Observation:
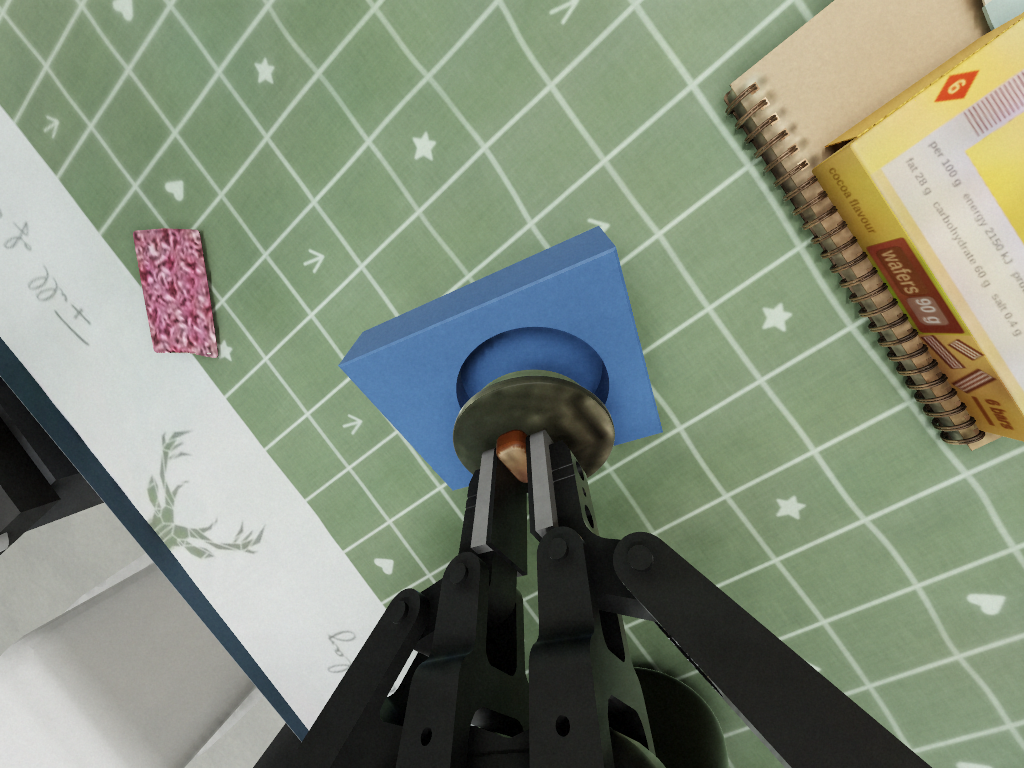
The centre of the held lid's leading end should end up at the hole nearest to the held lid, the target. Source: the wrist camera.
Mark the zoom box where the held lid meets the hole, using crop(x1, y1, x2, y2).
crop(380, 240, 660, 520)
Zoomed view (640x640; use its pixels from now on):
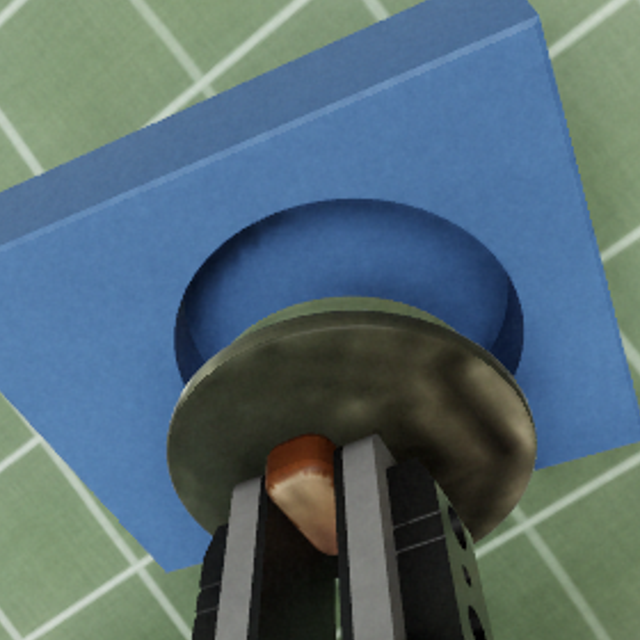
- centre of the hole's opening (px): (347, 353)
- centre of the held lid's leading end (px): (347, 409)
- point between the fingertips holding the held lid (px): (334, 527)
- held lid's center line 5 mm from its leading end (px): (348, 429)
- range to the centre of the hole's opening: 14.2 cm
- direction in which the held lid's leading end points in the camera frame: [0.02, -0.61, 0.79]
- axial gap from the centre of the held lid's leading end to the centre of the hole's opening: 10.3 mm
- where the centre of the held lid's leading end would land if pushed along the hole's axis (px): (345, 370)

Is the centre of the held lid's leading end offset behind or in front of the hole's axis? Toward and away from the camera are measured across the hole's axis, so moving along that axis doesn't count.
behind

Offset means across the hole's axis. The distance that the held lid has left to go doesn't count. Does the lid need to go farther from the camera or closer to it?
Closer to the camera, by 4.1 mm.

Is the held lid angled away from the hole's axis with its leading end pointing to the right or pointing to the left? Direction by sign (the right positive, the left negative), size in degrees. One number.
0

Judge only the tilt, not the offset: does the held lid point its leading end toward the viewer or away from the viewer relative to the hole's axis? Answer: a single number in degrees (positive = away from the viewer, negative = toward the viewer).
0
